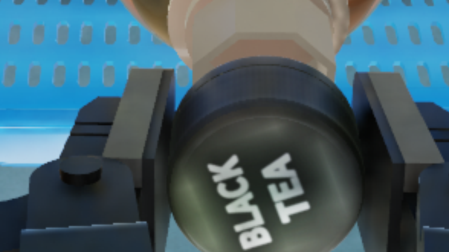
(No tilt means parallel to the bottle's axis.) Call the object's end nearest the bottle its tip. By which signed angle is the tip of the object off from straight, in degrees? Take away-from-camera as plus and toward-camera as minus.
+15.4°
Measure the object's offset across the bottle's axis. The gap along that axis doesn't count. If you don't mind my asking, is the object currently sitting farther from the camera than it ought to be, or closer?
farther
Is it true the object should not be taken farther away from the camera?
Yes
